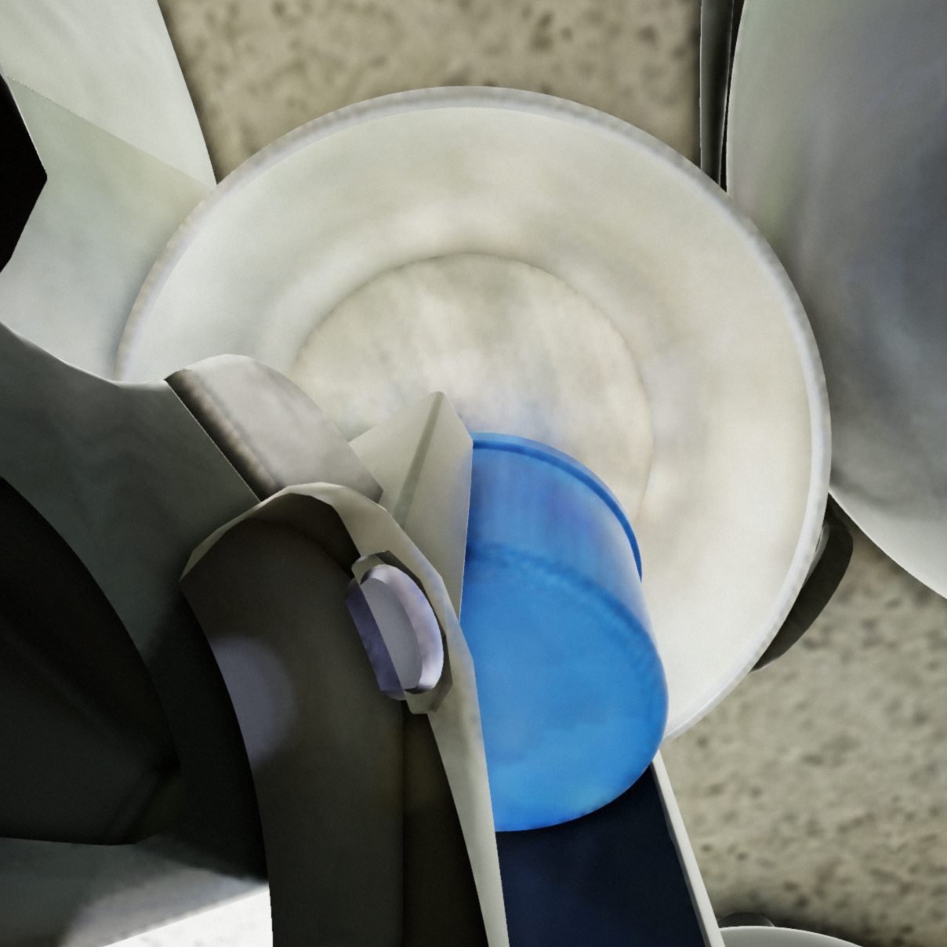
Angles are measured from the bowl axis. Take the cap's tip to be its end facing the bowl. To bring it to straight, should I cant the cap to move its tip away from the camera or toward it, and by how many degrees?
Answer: Tip away from the camera, 14.2°
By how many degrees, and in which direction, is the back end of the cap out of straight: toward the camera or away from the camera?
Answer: 14.2°, away from the camera
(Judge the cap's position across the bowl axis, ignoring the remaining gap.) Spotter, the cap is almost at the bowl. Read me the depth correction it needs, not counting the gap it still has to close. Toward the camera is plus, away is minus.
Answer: +9.5 mm
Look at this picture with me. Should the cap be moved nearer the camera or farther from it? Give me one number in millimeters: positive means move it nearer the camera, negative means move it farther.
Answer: +9.5 mm
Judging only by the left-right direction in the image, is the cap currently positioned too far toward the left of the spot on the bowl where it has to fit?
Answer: No
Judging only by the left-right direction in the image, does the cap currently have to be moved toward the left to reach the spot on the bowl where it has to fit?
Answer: Yes
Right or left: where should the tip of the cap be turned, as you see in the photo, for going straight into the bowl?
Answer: left
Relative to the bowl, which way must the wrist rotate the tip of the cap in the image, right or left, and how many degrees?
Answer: Left, 4.4 degrees
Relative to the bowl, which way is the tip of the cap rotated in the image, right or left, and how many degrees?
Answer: Right, 4.4 degrees
